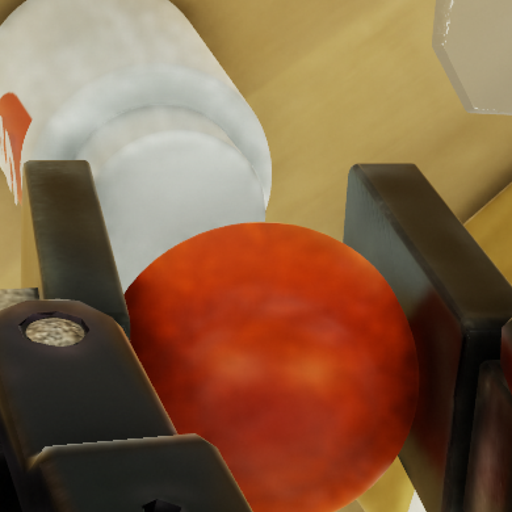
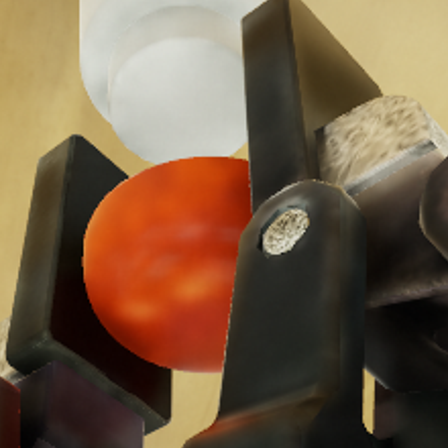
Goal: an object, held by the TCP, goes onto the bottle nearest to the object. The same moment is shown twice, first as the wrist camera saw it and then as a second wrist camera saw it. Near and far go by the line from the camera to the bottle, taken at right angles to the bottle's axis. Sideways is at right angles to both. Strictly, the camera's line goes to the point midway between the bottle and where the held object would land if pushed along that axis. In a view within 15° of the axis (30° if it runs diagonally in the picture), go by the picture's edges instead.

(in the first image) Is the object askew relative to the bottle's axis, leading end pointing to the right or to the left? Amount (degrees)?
6° right

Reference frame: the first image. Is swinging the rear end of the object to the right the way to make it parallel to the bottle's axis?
yes

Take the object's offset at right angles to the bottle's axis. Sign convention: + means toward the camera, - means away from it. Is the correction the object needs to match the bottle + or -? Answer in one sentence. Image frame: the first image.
The correction is +.

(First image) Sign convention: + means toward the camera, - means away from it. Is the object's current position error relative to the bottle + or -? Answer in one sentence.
The error is -.
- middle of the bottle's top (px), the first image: (174, 222)
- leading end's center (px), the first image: (252, 358)
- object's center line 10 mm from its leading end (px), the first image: (274, 416)
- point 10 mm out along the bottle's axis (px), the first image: (196, 258)
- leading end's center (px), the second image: (209, 247)
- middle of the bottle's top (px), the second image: (185, 108)
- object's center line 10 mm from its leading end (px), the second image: (210, 311)
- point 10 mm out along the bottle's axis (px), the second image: (187, 148)
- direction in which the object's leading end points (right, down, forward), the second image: [0.03, -0.69, 0.73]
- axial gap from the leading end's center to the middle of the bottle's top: 29 mm
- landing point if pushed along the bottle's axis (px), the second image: (198, 114)
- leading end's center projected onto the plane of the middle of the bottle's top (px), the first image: (179, 238)

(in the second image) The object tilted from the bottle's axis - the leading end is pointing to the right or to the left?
right

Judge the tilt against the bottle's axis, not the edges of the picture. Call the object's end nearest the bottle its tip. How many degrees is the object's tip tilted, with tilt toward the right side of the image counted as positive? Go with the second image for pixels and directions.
2°
